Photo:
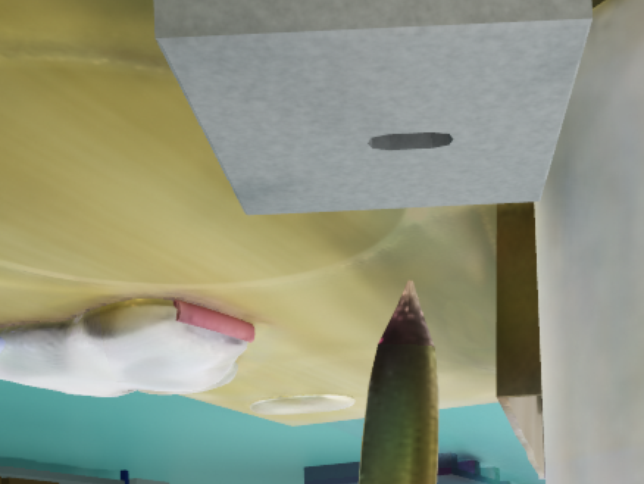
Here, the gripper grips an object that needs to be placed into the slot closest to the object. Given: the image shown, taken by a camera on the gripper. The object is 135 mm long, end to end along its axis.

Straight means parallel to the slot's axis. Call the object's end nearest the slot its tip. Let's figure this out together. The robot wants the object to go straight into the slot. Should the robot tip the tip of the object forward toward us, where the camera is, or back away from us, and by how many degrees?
Forward toward us, 12 degrees.

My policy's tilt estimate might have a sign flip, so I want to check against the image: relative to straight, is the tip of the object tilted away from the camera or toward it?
The tip is tilted away from the camera.

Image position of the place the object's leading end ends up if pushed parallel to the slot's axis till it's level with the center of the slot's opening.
(403, 141)

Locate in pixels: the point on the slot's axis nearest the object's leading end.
(417, 280)

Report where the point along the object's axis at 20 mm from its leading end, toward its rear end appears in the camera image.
(404, 368)

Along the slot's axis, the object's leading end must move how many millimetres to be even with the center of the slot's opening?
29.7 mm

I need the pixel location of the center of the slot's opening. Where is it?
(410, 141)

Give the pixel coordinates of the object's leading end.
(410, 280)

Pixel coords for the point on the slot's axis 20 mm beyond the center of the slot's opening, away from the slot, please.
(415, 234)
